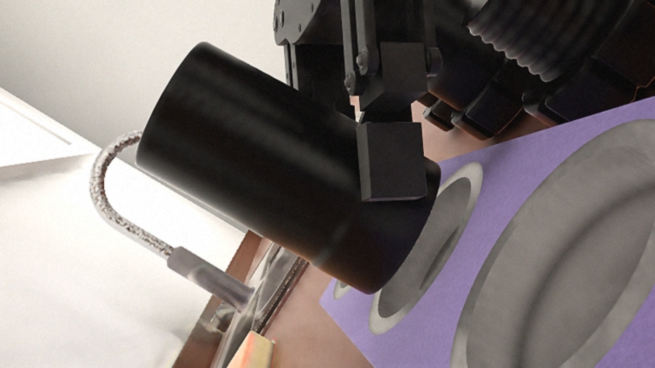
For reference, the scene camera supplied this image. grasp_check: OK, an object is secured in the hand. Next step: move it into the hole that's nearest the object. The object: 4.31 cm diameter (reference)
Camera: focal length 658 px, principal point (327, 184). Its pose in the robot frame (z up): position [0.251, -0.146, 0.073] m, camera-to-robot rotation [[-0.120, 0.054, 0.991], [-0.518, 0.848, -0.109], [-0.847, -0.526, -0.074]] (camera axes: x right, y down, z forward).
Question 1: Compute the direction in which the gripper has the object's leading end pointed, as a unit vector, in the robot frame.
[0.03, -0.06, -1.00]

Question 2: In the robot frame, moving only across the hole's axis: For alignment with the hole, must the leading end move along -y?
no

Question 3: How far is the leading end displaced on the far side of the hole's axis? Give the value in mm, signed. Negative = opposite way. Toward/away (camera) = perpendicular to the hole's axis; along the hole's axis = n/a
4.4

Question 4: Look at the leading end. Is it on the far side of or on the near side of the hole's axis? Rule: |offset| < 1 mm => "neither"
far side

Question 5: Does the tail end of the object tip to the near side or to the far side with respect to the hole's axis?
near side

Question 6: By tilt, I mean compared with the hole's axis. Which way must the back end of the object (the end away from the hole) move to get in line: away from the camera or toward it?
Away from the camera

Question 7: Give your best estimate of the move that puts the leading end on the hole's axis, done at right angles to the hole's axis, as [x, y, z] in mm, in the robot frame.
[-4.3, 1.6, 0.0]

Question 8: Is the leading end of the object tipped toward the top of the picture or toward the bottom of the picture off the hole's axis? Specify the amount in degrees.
up, 3.3°

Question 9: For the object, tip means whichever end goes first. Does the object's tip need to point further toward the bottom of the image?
Yes

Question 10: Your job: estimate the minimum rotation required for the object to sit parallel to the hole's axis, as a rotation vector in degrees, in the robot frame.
[3, 2, 0]
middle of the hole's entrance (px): (422, 246)
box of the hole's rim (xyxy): [378, 177, 470, 317]
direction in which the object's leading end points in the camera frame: [0.87, 0.48, 0.11]
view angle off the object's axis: 76.2°
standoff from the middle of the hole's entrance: 6.8 mm
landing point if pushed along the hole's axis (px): (421, 241)
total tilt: 3.9°
